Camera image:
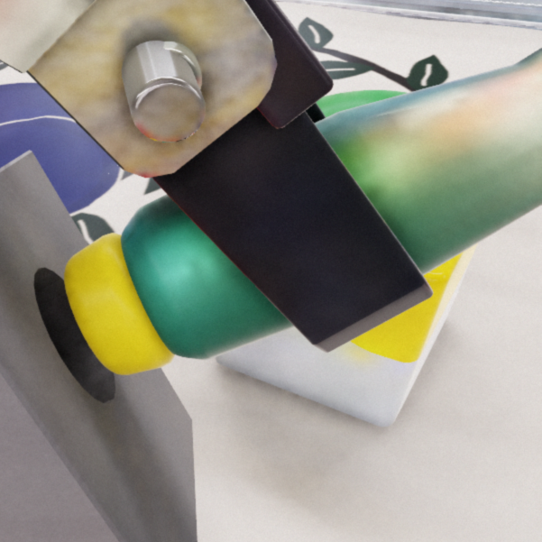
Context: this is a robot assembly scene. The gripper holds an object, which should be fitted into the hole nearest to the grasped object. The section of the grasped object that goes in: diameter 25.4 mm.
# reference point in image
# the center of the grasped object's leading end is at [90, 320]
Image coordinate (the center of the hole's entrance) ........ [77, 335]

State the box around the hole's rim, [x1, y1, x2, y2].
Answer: [33, 267, 115, 402]
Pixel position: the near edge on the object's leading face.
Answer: [74, 328]
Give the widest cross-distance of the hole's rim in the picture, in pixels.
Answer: 152 px
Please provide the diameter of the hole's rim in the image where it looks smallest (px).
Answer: 46 px
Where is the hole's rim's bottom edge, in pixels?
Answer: [112, 401]
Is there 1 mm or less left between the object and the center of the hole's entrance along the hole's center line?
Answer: no
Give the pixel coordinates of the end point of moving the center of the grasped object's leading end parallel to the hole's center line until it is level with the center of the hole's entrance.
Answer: [72, 330]
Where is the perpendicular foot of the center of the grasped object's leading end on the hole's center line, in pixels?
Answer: [95, 325]
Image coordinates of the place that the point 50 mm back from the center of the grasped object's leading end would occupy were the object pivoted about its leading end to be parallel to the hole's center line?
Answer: [362, 176]
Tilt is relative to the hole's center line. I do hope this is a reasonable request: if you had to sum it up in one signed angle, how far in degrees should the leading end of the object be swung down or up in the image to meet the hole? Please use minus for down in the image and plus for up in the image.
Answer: -3°
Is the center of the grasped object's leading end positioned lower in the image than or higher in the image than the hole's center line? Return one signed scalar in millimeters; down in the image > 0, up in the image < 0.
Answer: -1
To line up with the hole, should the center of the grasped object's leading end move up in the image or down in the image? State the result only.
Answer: down
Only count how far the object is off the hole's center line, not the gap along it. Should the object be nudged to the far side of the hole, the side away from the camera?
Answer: Yes
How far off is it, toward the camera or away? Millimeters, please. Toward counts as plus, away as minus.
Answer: +1 mm
